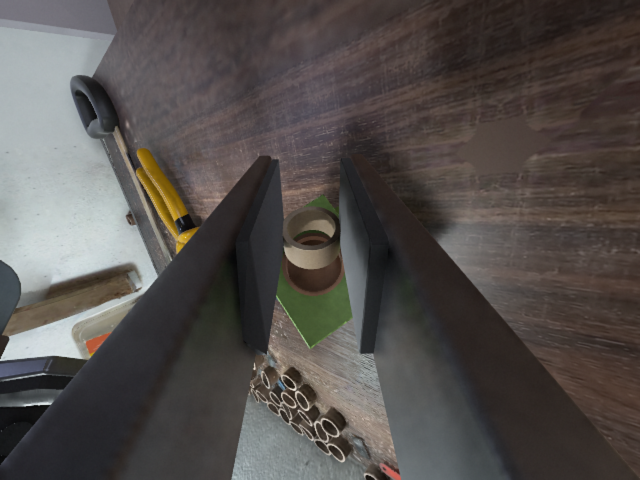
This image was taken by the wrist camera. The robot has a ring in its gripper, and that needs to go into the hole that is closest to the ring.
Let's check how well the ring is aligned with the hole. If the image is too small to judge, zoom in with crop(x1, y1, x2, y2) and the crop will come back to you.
crop(250, 190, 390, 330)
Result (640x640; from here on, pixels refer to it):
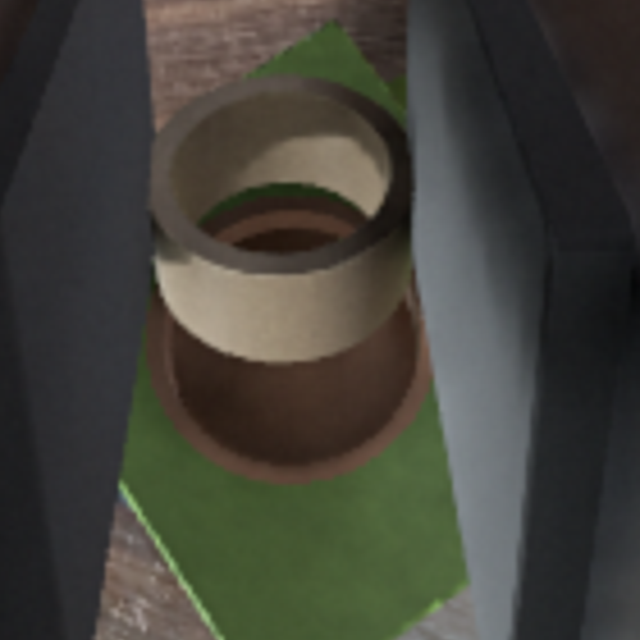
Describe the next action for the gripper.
Swing the ring's back end 25° toward the bottom of the picture, pivoting on its leading end. Then push it straight in.
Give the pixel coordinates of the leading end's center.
x=284, y=259
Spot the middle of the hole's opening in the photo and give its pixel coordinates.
x=291, y=335
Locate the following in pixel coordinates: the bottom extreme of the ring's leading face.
x=281, y=365
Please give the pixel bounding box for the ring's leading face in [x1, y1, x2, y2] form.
[158, 166, 411, 364]
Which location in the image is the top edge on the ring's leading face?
x=287, y=165
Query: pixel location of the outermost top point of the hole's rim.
x=292, y=210
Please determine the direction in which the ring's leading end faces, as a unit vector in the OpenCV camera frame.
[0.01, 0.64, 0.77]
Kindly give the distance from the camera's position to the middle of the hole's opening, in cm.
12.7 cm
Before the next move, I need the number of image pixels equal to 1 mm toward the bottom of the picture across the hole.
9.9
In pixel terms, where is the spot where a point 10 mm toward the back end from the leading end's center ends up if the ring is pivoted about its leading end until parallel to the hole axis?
x=279, y=226
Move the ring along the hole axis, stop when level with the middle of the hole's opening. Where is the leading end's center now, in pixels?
x=293, y=319
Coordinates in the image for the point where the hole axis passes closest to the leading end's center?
x=282, y=278
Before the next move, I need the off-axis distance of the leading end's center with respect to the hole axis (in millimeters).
1.6
